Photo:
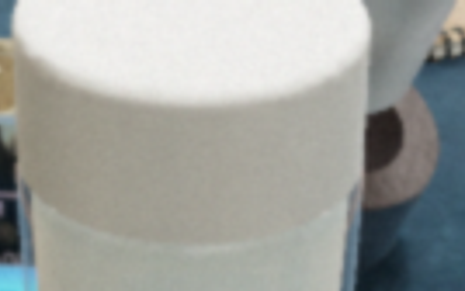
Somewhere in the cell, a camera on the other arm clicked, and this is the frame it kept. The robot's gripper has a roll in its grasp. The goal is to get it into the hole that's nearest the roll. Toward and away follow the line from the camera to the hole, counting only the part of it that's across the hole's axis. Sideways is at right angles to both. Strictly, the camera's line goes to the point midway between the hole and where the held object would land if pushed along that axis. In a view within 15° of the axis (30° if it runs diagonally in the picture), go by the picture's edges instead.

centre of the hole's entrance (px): x=340, y=122
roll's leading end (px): x=349, y=60
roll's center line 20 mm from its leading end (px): x=366, y=25
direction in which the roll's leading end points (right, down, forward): [-0.23, 0.33, 0.92]
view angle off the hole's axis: 45.0°
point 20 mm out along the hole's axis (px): x=358, y=86
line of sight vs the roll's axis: 39.5°
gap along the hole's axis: 29.7 mm
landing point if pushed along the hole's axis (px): x=322, y=114
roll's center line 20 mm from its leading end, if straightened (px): x=368, y=20

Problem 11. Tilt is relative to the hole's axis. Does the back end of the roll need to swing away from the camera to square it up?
Yes

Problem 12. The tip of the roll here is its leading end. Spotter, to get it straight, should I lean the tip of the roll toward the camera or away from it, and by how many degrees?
Toward the camera, 7.4°

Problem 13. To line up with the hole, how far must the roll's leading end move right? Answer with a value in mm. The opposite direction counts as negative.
7.1
